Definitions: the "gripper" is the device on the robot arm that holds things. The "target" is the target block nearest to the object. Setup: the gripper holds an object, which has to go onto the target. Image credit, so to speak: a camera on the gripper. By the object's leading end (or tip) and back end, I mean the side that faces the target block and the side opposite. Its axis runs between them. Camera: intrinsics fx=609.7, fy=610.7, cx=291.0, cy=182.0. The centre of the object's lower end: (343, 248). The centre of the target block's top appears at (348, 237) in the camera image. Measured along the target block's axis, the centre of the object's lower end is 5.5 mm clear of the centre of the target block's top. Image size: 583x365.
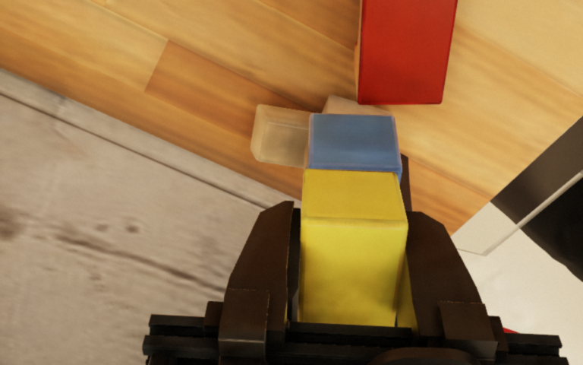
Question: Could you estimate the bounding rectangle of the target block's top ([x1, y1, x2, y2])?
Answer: [302, 165, 404, 295]

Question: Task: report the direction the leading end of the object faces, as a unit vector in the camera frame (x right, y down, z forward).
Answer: [0.04, -0.51, 0.86]

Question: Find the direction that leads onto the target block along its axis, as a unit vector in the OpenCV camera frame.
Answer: [0.03, -0.66, 0.75]

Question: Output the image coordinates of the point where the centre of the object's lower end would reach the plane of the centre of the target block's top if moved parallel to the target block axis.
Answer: (343, 236)

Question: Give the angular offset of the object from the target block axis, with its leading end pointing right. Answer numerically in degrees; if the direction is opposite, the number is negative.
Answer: 0

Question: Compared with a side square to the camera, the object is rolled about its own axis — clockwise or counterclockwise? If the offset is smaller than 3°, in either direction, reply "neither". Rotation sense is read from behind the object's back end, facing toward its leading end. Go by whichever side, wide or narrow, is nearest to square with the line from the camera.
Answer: Clockwise

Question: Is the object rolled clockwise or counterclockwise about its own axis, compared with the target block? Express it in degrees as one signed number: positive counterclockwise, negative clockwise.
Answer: 1

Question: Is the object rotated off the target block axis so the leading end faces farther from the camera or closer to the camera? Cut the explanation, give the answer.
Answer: Farther

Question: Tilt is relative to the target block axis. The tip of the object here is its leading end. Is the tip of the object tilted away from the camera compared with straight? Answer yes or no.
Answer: yes
